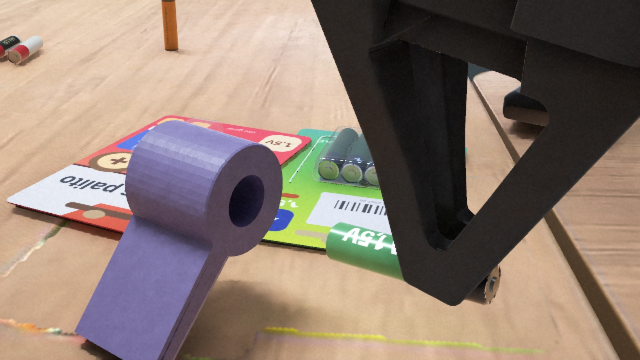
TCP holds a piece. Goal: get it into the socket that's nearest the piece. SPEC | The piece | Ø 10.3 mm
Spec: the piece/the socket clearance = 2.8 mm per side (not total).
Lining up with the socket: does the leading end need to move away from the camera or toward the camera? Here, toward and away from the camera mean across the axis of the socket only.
away

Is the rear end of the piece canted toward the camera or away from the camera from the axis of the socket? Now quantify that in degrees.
2 deg toward

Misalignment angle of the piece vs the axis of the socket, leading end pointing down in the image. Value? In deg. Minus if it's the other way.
4

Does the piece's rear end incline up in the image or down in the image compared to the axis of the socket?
up
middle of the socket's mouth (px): [247, 201]
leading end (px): [335, 240]
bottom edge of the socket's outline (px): [237, 226]
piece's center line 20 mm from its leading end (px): [402, 259]
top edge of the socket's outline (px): [256, 175]
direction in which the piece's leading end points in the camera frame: [-0.82, -0.18, 0.55]
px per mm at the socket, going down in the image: 3.4
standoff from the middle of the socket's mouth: 34.6 mm
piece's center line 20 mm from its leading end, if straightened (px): [402, 264]
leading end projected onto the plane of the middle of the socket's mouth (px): [236, 205]
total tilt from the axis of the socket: 4 deg
